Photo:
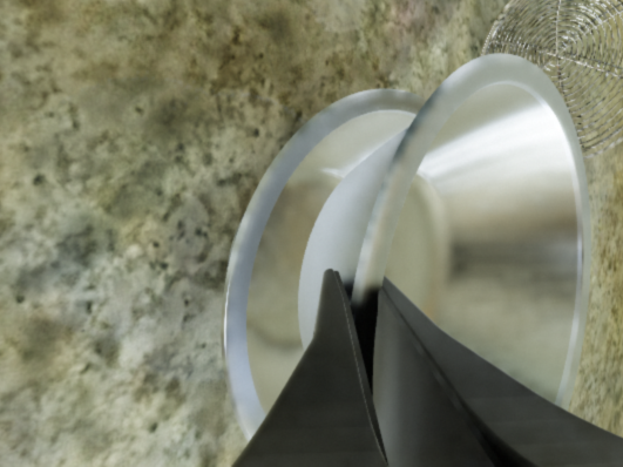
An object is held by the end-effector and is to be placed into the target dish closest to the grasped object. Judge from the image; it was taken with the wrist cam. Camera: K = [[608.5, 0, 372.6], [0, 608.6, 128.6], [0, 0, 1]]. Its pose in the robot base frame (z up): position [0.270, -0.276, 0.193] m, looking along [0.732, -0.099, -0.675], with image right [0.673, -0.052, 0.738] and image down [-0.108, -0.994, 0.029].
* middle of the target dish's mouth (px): (390, 282)
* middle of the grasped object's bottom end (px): (375, 273)
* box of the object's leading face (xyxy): [295, 162, 434, 389]
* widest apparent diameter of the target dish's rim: 363 px
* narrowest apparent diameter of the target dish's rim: 226 px
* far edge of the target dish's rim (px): (478, 304)
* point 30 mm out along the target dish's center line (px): (458, 300)
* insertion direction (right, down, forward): [-0.74, -0.03, 0.67]
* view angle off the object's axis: 54 degrees
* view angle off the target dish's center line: 51 degrees
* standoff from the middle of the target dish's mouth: 8.6 mm
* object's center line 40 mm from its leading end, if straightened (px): (477, 299)
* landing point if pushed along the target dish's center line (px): (356, 268)
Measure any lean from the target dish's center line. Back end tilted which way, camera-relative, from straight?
Away from the camera.
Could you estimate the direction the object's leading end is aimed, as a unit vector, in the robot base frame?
[-0.08, 0.01, -1.00]
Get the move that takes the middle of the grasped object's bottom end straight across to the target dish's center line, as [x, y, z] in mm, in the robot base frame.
[17.1, -10.1, 0.0]
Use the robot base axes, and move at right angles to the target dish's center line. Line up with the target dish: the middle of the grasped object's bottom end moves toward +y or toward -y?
-y
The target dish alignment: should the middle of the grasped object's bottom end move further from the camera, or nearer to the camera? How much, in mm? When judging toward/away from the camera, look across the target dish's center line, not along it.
further, 19.8 mm
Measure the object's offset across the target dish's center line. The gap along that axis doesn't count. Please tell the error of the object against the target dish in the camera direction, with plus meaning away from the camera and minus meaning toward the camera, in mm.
-19.8 mm
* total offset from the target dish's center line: 19.9 mm
